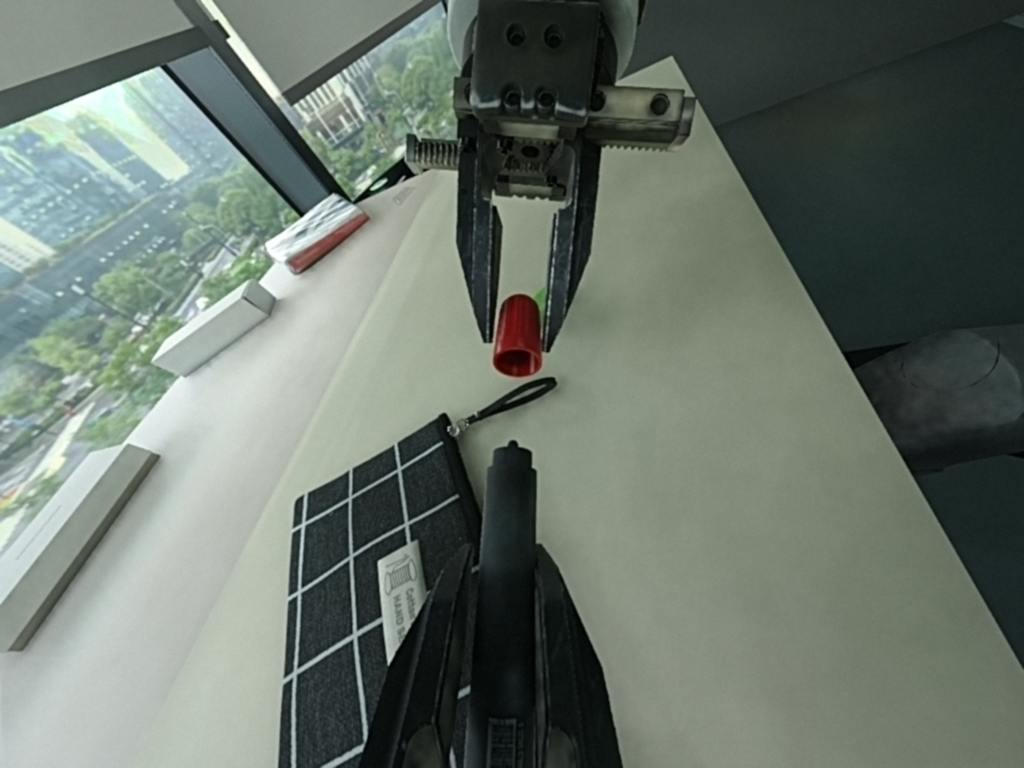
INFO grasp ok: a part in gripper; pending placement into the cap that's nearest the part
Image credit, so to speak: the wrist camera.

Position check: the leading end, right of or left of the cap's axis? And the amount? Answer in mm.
0.2 mm left
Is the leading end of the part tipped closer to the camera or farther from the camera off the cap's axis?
Closer
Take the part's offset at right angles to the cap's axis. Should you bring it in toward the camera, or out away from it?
In toward the camera
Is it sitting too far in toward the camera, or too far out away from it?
Too far out away from it
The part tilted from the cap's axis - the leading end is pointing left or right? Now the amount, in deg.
0 deg
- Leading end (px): (513, 440)
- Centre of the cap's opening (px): (517, 363)
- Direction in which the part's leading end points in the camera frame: [0.04, -0.87, 0.50]
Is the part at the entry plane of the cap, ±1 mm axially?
No
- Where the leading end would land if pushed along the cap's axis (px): (515, 388)
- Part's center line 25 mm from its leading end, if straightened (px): (509, 505)
